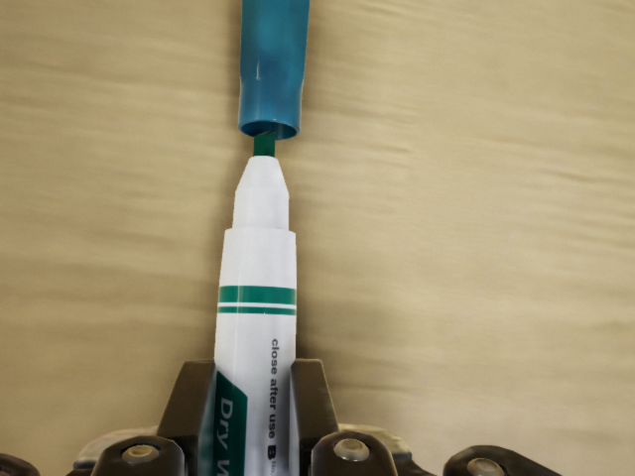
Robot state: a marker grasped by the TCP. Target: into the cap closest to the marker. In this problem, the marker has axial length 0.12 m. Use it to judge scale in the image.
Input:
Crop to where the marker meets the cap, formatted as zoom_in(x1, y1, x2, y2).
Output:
zoom_in(190, 60, 340, 210)
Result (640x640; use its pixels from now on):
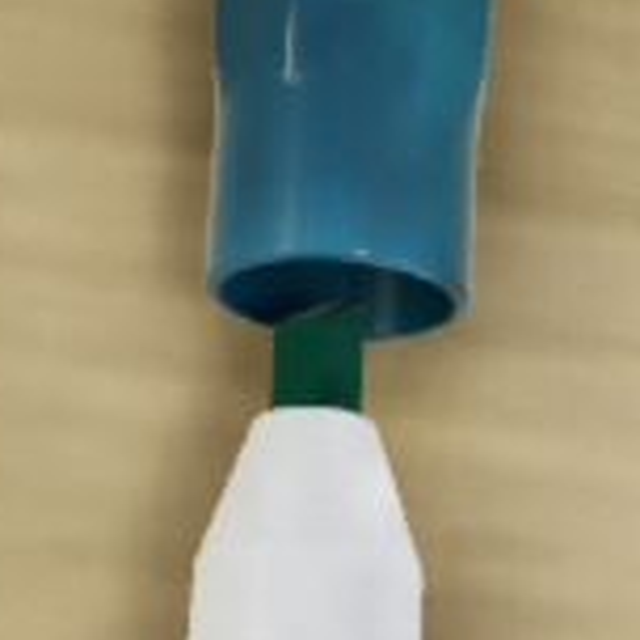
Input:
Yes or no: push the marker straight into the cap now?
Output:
Yes. It's lined up and straight, so slide it straight in.
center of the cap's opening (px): (337, 300)
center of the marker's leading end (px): (330, 292)
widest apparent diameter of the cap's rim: 235 px
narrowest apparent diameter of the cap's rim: 77 px
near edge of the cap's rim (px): (339, 259)
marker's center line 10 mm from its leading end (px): (322, 472)
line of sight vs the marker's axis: 71°
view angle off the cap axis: 71°
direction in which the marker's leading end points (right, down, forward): [0.03, -0.99, 0.15]
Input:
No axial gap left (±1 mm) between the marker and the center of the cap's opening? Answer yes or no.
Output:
yes
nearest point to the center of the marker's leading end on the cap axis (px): (337, 303)
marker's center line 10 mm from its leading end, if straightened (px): (320, 472)
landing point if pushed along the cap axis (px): (330, 289)
